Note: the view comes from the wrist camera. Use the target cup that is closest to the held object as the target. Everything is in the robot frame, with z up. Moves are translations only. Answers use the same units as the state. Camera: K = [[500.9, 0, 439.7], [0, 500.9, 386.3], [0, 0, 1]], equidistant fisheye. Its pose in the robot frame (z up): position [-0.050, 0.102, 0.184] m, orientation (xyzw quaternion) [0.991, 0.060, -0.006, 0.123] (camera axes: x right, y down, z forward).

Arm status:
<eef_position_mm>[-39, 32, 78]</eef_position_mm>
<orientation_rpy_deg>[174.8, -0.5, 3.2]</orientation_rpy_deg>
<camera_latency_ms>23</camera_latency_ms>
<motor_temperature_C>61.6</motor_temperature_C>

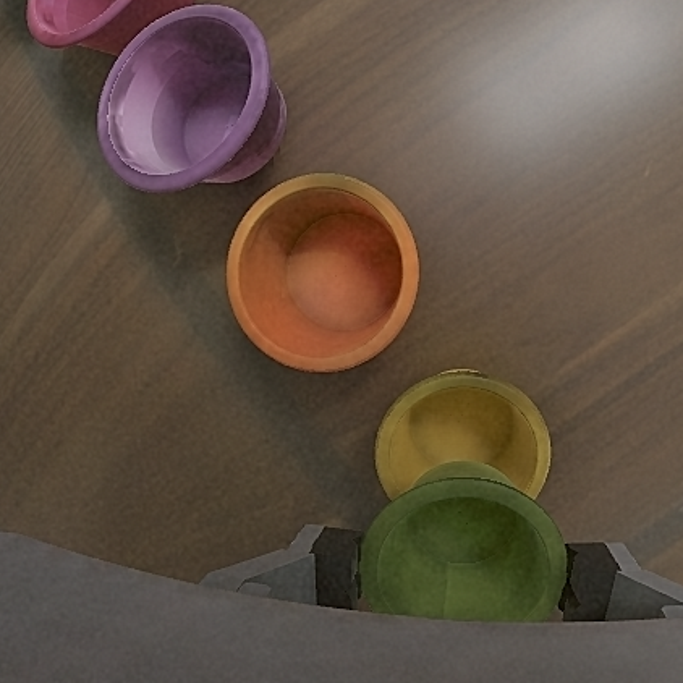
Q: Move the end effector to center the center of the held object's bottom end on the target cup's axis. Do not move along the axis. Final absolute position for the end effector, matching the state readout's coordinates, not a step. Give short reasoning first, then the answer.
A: Now at [-39, 32, 78]
Move by [-2, 15, 0]
x: -39 - 2 = -41
y: 32 + 15 = 47
z: 78 + 0 = 78
Final answer: [-41, 47, 78]
